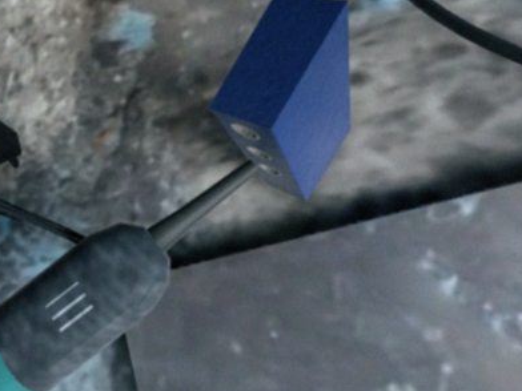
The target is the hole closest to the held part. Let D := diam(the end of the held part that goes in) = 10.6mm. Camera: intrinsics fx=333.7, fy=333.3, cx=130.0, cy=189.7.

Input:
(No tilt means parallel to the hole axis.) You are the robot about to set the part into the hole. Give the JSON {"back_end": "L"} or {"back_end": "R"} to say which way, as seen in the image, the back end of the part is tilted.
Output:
{"back_end": "L"}
